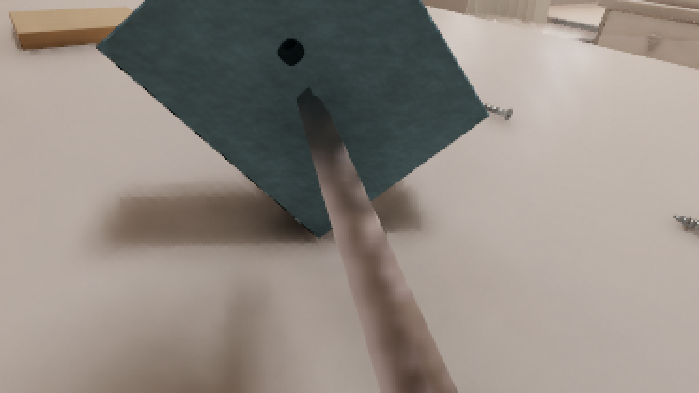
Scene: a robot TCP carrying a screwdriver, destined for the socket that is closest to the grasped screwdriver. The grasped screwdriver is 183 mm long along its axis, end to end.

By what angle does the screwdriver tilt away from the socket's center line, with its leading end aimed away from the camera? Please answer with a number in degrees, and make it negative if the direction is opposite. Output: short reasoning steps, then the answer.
If it were straight, the screwdriver would be seen about 22° from end-on
It's seen about 21° from end-on
Its back end leans 22 - 21 = 1° towards the camera, so its leading end points away from the camera
So: 1
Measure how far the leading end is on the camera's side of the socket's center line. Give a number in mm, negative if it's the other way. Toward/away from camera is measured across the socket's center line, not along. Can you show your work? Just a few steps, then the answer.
Leading end at (306, 91), socket at (291, 52)
Gap along the axis ≈ 12.3 mm
Pushed straight in, it lands at (299, 72)
Its miss has a component of 21.4 px away from the camera
Scale that way ≈ 4.4 px/mm
Offset = 21.4 / 4.4 = 4.9 mm
So: -4.9
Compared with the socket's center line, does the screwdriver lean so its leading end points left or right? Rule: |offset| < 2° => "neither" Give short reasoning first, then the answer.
Leading end at (306, 91)
50 mm back along its center line: (376, 279)
If it were straight, that would be at (367, 288)
The difference has a component of 10.5 px right
At about 10.96 px/mm, that's 10.5 / 10.96 = 1.0 mm
Its back end leans asin(1.0 / 50) = 1° that way, so its leading end points left
So: neither
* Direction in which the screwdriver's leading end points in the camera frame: [-0.19, -0.47, 0.86]
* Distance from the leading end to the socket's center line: 4.9 mm
